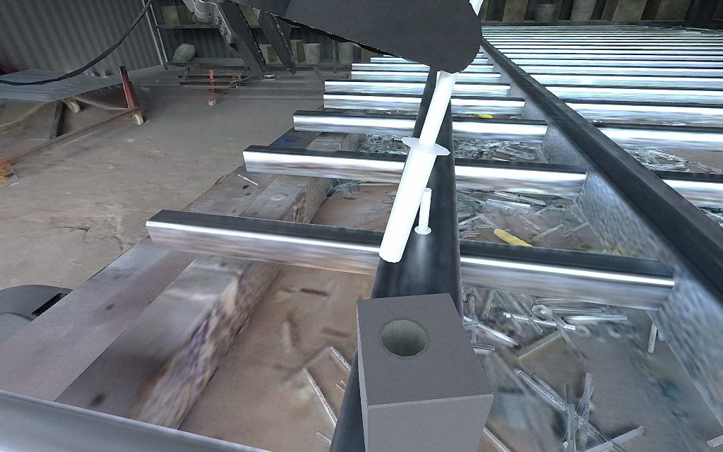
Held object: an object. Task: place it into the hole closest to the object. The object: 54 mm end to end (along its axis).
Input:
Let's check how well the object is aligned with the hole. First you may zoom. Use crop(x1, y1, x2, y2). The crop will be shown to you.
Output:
crop(200, 100, 540, 440)
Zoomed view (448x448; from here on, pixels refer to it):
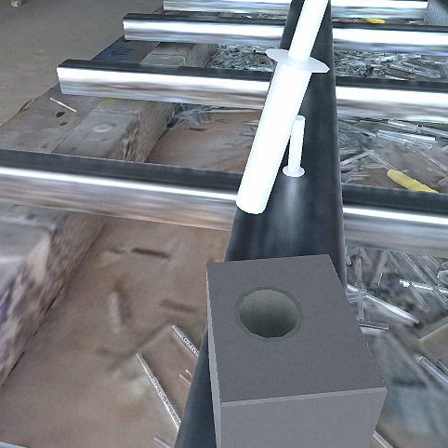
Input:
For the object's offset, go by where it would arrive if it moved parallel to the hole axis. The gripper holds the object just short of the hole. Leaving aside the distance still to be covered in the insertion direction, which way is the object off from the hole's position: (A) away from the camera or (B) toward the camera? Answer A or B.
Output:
A
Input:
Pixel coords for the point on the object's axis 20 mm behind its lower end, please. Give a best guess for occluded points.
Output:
(287, 88)
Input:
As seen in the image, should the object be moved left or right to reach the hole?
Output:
Right
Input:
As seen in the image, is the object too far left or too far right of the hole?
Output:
Too far left
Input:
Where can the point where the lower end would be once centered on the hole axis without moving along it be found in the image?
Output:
(276, 209)
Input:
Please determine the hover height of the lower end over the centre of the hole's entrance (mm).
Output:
24.2
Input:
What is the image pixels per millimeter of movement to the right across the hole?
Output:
5.4
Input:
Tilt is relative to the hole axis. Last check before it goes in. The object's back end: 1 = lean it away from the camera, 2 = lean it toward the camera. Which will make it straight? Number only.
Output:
2
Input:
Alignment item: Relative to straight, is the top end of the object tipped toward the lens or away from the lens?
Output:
The top end is tipped 5° away from the lens.
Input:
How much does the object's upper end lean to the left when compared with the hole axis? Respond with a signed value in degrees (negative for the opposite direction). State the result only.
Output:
-13
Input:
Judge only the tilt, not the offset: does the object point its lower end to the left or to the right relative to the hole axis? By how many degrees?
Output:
13 degrees left
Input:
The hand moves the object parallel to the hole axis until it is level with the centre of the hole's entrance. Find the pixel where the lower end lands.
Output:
(246, 306)
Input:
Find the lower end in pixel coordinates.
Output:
(250, 204)
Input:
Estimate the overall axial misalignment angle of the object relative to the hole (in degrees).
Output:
14
